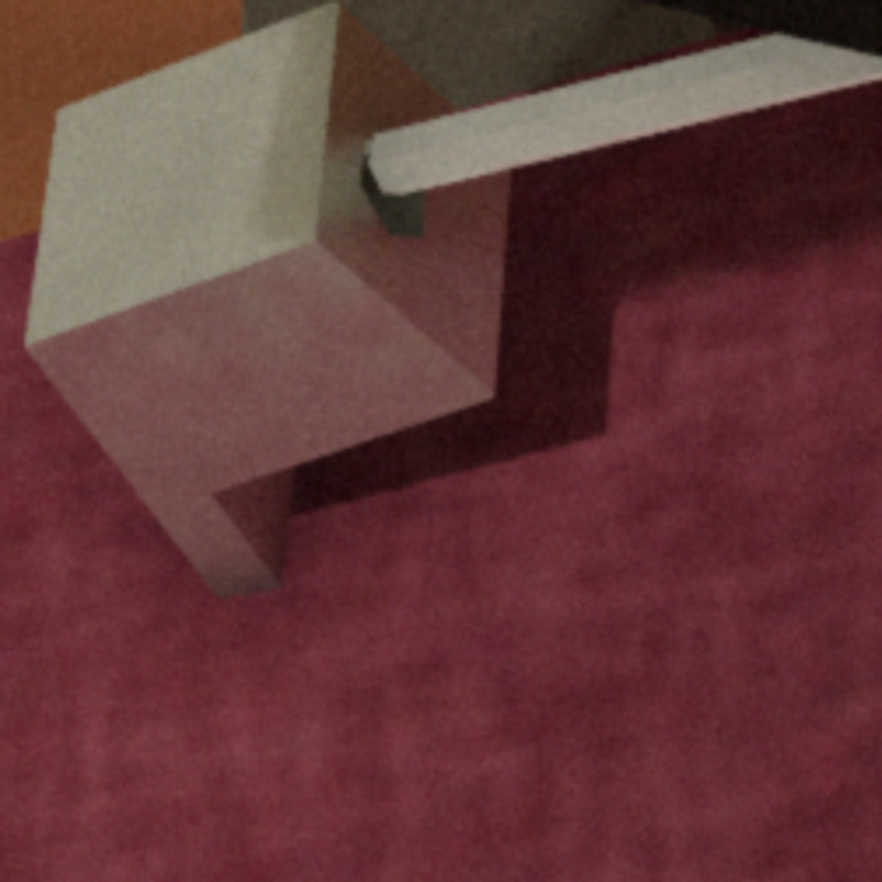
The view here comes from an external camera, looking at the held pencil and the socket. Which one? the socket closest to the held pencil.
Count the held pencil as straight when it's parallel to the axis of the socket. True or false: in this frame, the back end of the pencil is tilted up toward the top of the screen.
False

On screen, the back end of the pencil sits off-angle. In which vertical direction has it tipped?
Down

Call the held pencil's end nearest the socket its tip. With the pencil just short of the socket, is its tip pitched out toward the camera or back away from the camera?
Back away from the camera

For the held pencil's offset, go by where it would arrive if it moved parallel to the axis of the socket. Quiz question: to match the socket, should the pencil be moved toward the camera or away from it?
Away from it

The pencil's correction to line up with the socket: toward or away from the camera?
Away

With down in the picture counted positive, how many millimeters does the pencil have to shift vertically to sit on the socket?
2.2 mm
